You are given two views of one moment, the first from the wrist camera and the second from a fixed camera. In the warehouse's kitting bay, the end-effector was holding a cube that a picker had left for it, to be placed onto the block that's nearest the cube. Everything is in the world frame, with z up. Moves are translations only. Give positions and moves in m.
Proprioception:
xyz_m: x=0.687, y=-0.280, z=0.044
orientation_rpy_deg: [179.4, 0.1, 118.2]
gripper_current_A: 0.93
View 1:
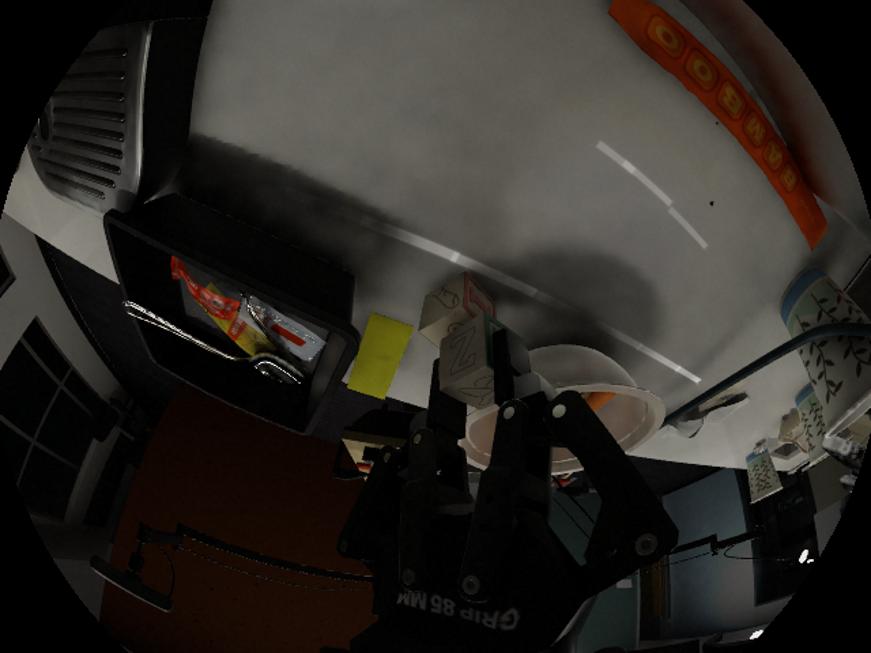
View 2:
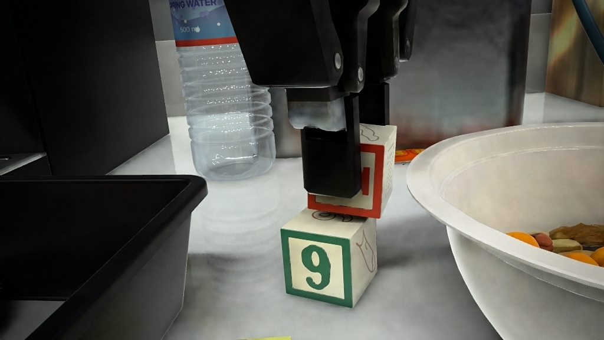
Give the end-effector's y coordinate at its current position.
-0.280
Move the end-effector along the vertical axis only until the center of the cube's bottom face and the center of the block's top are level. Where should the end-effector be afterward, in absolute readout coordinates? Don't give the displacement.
x=0.687, y=-0.280, z=0.040
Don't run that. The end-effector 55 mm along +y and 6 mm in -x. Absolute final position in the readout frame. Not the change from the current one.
x=0.681, y=-0.225, z=0.044
